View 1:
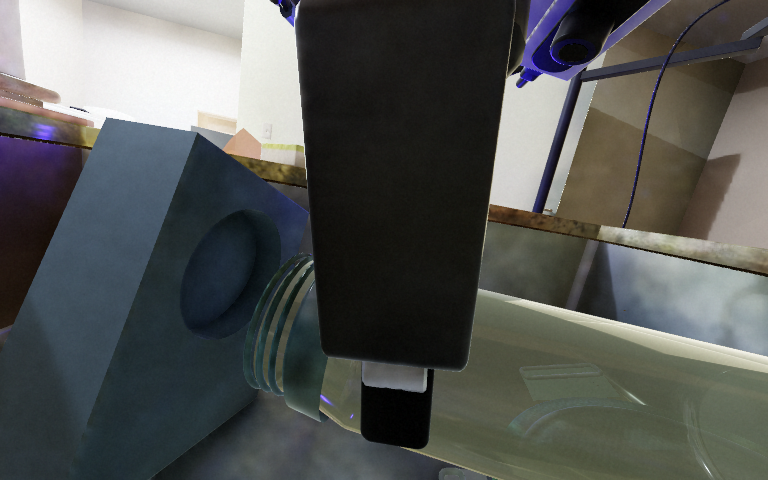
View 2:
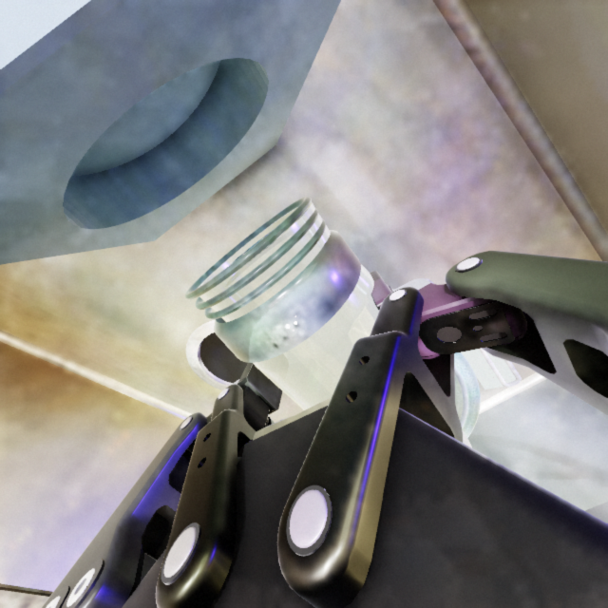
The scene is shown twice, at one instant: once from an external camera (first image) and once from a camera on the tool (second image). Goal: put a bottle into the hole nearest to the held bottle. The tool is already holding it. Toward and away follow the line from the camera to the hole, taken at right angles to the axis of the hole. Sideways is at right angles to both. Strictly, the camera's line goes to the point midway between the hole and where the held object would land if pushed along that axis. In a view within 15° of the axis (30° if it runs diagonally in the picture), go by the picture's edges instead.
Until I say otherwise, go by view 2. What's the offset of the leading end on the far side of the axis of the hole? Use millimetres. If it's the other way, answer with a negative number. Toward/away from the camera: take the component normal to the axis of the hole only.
+14.0
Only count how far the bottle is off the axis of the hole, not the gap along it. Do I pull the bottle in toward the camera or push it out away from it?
Pull it in toward the camera, 14.0 mm.
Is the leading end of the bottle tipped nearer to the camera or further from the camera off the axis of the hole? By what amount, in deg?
0°
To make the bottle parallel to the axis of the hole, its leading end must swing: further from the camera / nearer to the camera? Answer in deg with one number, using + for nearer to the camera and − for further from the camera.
0
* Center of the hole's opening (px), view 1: x=243, y=272
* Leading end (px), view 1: x=288, y=314
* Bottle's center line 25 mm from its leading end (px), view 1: x=337, y=328
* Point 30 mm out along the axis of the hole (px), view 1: x=297, y=285
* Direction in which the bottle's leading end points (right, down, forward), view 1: [-0.97, -0.21, 0.13]
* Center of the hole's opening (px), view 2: x=180, y=160
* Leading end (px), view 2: x=245, y=243
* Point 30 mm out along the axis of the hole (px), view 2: x=248, y=243
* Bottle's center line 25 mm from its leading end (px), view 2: x=282, y=288
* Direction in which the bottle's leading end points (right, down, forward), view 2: [-0.57, -0.71, -0.41]
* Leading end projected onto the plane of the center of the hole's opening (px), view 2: x=187, y=172
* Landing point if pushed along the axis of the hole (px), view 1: x=233, y=300
